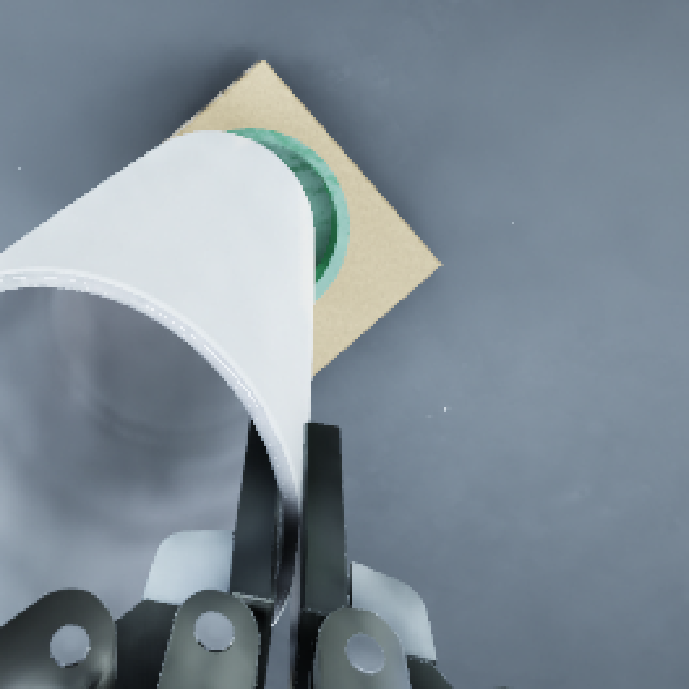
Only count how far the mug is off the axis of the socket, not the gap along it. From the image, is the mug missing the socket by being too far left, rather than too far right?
Yes

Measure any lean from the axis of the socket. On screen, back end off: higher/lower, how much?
Lower, 10.3°

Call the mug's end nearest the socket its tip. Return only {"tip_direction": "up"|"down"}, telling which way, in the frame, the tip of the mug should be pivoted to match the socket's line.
{"tip_direction": "down"}

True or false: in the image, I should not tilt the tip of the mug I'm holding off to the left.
False

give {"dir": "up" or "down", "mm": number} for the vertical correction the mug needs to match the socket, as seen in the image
{"dir": "down", "mm": 9.9}

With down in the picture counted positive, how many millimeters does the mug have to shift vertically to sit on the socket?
9.9 mm

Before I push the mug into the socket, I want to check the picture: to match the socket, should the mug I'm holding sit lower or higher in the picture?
lower
